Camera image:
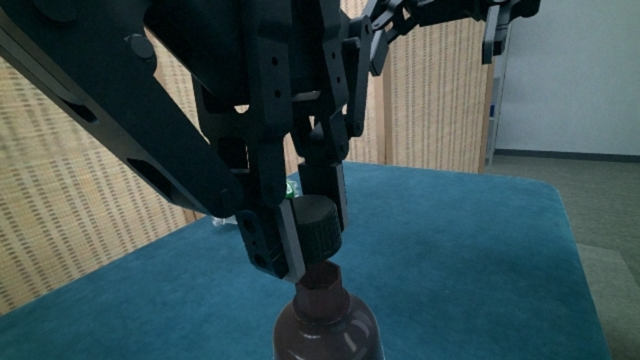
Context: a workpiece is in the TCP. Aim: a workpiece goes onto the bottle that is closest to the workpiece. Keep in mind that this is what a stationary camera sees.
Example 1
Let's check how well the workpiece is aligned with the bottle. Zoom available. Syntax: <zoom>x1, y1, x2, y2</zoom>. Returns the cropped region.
<zoom>240, 170, 390, 320</zoom>
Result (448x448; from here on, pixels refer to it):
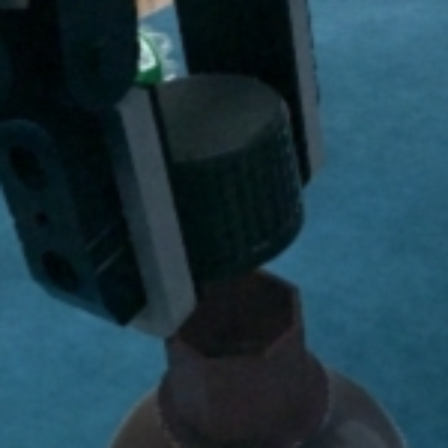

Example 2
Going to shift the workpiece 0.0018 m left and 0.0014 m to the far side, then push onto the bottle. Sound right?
No. That move goes the wrong way. Tilt the workpiece's top 4° right and 2° to the far side, pivoting on its bottom. Move the workpiece 0.0018 m right and 0.0014 m to the far side. Then guide it straight on.

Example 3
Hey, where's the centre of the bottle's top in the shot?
(232, 311)

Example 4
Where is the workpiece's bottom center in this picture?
(210, 219)

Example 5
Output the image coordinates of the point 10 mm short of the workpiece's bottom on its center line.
(199, 167)

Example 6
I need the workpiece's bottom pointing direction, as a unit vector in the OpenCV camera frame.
[0.16, 0.91, 0.38]

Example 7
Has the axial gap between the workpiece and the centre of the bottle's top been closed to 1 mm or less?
No

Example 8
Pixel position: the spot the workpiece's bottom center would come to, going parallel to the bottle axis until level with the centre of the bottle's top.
(222, 318)

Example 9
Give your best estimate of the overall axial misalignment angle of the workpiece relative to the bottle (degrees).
5
